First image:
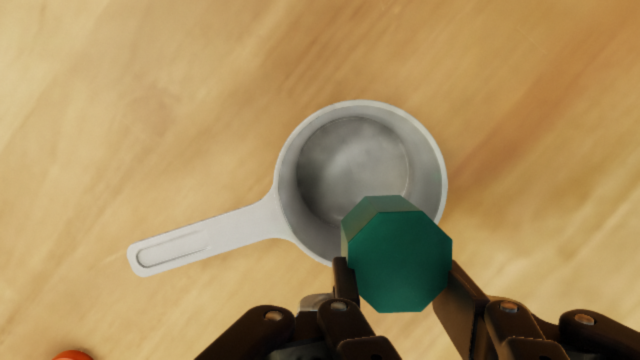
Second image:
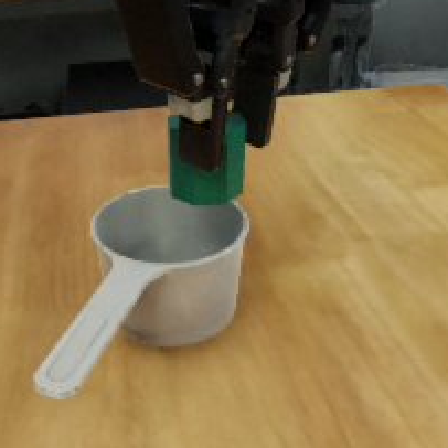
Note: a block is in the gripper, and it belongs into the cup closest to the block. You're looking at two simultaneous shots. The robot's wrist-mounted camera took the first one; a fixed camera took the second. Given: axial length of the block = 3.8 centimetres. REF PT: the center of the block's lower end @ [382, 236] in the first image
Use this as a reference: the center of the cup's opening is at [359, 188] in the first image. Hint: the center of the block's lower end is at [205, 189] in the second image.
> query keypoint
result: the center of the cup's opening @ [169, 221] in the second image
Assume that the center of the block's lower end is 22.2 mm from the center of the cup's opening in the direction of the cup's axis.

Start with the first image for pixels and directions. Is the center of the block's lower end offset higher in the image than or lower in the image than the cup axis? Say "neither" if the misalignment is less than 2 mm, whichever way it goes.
lower

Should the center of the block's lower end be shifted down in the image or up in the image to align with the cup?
up
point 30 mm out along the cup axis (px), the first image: [365, 198]
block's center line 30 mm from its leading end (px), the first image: [396, 256]
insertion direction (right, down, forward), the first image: [0.02, -0.13, 0.99]
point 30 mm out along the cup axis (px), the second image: [167, 172]
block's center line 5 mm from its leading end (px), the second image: [205, 180]
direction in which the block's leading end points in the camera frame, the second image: [0.03, 0.88, 0.48]
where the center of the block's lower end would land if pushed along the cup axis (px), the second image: [205, 225]
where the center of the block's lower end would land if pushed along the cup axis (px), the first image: [377, 224]
